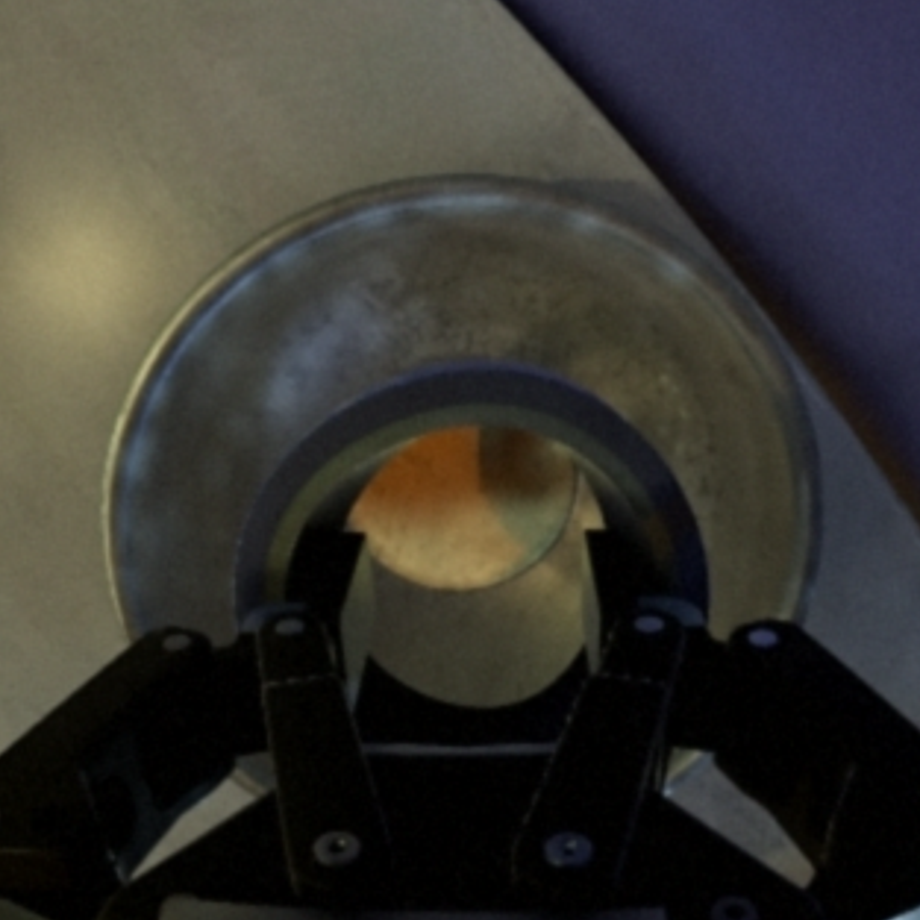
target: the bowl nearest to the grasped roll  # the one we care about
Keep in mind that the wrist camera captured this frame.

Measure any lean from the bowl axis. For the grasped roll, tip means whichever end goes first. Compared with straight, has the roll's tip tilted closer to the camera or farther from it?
Farther from the camera.
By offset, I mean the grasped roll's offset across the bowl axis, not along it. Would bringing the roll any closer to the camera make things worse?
Yes
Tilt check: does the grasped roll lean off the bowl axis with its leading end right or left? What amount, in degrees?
0°
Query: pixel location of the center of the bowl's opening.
(470, 566)
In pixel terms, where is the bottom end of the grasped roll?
(475, 581)
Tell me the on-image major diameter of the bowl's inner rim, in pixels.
687 px
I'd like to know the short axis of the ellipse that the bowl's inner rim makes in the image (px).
642 px
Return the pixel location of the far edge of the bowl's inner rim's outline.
(507, 840)
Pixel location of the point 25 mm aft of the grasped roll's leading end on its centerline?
(480, 621)
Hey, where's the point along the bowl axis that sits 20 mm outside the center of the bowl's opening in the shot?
(474, 597)
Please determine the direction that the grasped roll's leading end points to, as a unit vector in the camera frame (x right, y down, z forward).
[-0.08, -0.16, 0.98]
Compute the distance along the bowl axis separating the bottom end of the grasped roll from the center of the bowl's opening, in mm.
33.6 mm
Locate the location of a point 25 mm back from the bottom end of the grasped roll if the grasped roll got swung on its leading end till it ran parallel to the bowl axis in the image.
(482, 631)
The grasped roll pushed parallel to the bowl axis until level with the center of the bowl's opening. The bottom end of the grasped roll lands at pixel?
(469, 529)
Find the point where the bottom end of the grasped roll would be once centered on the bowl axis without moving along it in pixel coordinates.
(477, 622)
